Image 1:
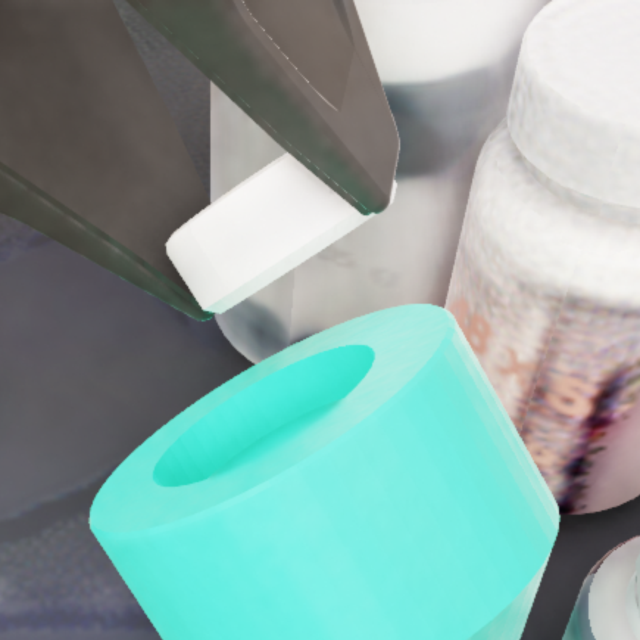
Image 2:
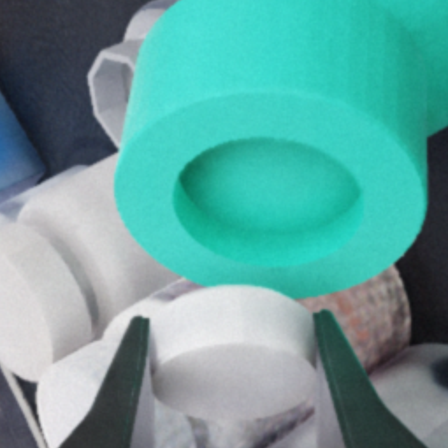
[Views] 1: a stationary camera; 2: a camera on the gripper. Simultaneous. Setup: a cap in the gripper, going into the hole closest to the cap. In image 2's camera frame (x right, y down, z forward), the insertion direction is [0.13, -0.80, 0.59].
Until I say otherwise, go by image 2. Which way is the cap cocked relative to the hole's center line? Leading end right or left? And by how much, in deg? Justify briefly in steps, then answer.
Leading end at (230, 324)
10 mm back along its center line: (232, 379)
If it were straight, that would be at (224, 375)
The difference has a component of 8.4 px right
At about 6.42 px/mm, that's 8.4 / 6.42 = 1.3 mm
Its rear end leans asin(1.3 / 10) = 7° that way, so its leading end points left
Answer: 7° left
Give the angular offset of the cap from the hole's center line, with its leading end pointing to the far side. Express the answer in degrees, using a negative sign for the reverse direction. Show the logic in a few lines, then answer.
If it were straight, the cap would be seen about 54° from end-on
It's seen about 60° from end-on
Its rear end leans 60 - 54 = 6° to the far side, so its leading end points to the near side
Answer: -6
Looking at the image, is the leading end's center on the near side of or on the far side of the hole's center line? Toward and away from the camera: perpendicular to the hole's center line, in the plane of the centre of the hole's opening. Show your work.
Image 2: leading end at (230, 324), hole at (267, 205)
Image 1: leading end at (304, 259), hole at (260, 414)
Let g be the gap along the axis, d the offset away from image 2's camera, and s the offset to the right in image 2
s ≈ -3.9 mm
In image 2 it looks 19.4 mm out along the axis: 0.75 g + 0.66 d + 0.01 s = 19.4
In image 1 it looks 14.2 mm across the axis (right is positive): 0.69 d - 0.72 s = 14.2
Solving: g = 11.4 mm, d = 16.5 mm
Answer: far side
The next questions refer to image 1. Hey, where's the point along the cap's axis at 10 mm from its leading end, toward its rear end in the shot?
(260, 189)
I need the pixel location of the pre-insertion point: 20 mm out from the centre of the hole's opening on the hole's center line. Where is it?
(173, 270)
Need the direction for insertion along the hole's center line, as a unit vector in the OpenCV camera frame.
[0.54, 0.82, 0.21]
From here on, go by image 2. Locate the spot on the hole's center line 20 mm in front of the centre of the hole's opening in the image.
(257, 308)
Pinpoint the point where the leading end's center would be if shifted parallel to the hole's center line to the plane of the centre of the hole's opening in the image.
(236, 269)
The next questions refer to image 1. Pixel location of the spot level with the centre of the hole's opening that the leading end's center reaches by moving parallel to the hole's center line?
(350, 338)
